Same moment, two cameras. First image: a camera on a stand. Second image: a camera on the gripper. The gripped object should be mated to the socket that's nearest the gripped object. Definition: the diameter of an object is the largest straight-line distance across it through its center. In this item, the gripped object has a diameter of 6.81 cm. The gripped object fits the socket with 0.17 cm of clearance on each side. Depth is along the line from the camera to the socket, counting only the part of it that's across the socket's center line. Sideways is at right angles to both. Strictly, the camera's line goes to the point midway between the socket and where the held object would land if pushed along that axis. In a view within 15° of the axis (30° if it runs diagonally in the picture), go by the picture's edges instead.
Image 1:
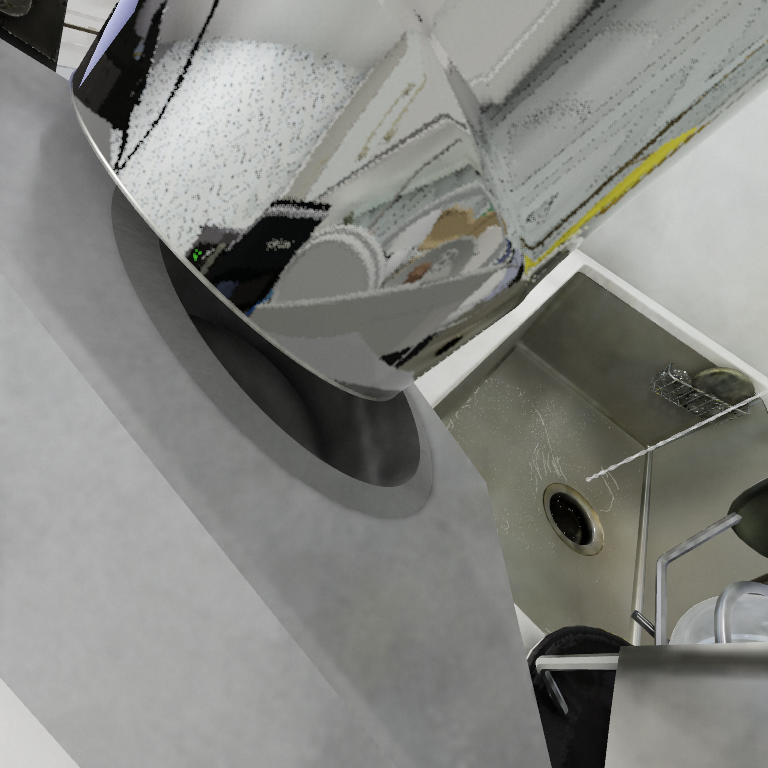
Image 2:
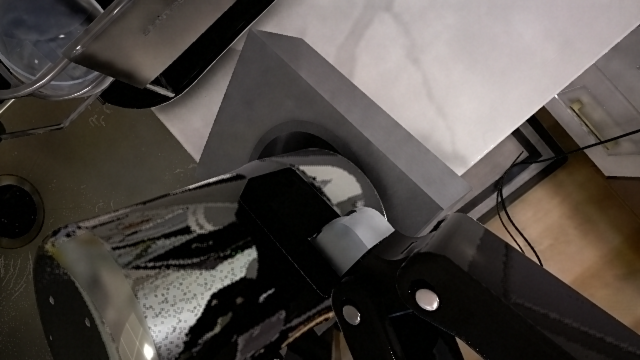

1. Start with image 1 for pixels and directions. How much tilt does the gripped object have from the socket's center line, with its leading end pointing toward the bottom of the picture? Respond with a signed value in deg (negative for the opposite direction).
1

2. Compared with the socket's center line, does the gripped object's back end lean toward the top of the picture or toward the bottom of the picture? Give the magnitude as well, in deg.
up, 1°

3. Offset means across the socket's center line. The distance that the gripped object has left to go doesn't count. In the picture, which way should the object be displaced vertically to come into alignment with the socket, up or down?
Down

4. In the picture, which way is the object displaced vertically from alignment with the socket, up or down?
Up

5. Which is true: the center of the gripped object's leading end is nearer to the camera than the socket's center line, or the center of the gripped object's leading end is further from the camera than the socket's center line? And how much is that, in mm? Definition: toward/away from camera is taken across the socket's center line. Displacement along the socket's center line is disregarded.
nearer, 1.6 mm

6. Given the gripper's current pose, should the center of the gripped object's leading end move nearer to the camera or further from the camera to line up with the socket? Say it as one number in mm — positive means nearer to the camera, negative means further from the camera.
-1.6

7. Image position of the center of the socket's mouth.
(328, 338)

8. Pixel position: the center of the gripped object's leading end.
(292, 261)

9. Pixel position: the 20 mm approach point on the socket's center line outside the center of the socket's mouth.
(398, 282)

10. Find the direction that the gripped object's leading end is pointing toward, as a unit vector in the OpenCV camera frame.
[-0.77, 0.57, 0.28]

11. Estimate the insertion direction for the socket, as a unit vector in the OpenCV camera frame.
[-0.79, 0.55, 0.28]

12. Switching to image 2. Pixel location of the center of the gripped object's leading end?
(320, 223)

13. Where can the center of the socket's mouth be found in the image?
(301, 204)

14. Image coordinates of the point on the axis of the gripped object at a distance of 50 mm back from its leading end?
(232, 266)

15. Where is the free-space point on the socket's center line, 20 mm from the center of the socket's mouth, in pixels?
(272, 215)

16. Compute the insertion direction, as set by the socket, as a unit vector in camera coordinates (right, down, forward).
[0.61, -0.19, 0.77]

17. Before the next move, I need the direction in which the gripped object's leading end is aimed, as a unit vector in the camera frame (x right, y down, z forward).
[0.59, -0.20, 0.78]

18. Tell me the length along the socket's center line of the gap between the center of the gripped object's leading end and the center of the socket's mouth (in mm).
5.8 mm

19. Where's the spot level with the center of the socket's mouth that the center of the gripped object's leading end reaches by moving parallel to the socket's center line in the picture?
(327, 219)

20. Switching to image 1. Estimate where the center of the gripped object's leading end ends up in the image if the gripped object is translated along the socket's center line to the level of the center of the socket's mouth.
(272, 279)

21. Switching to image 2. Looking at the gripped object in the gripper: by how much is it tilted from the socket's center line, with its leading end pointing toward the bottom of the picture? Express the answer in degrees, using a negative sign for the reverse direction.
-1

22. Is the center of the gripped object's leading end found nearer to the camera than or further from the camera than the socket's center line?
nearer

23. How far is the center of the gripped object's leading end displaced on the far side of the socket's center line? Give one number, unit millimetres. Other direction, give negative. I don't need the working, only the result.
-12.2
